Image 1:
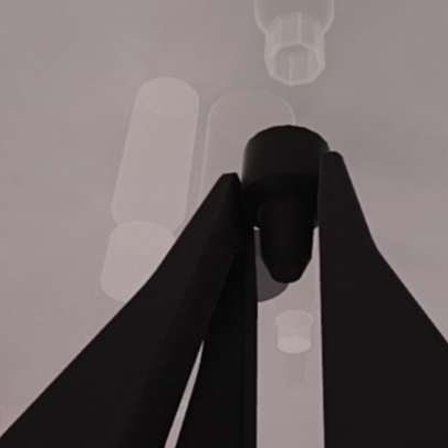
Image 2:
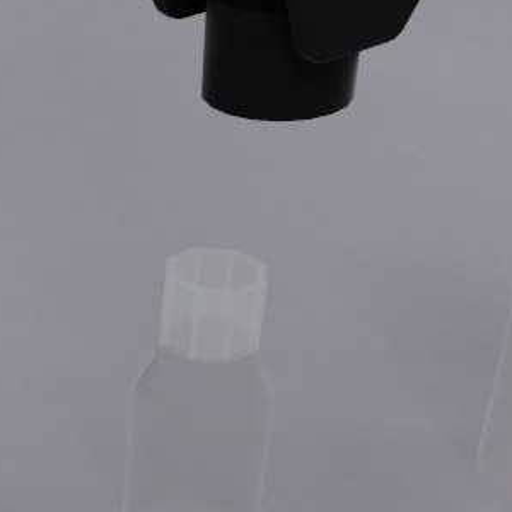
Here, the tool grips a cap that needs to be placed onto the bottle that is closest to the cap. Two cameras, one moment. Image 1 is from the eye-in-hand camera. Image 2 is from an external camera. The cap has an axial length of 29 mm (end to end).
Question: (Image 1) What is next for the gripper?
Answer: Tilt the cap's back end 3 degrees farther from the camera, pivoting on its leading end. Shift the cap 0.18 cm right and 0.47 cm closer to the camera. Then push it straight on.

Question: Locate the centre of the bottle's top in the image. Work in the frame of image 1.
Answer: (294, 63)

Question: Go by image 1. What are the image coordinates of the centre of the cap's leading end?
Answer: (287, 156)

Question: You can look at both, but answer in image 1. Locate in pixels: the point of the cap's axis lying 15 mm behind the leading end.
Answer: (285, 212)

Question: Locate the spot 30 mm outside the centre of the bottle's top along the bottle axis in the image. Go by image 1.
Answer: (296, 162)

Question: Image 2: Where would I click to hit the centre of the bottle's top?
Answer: (216, 270)

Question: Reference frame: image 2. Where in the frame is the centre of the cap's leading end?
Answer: (276, 93)

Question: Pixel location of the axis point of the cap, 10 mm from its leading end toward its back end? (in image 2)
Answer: (283, 14)

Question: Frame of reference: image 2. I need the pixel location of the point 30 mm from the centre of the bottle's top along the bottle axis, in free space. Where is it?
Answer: (240, 50)

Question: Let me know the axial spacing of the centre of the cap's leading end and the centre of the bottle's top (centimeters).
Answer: 2.44

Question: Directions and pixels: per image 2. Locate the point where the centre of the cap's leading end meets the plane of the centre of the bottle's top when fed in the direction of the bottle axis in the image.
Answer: (254, 268)

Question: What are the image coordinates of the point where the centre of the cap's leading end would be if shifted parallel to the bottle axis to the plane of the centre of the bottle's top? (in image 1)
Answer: (287, 79)

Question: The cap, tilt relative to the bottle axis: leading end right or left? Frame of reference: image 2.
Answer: Right

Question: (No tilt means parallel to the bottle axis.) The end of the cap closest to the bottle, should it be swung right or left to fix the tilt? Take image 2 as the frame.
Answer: It should be swung left.
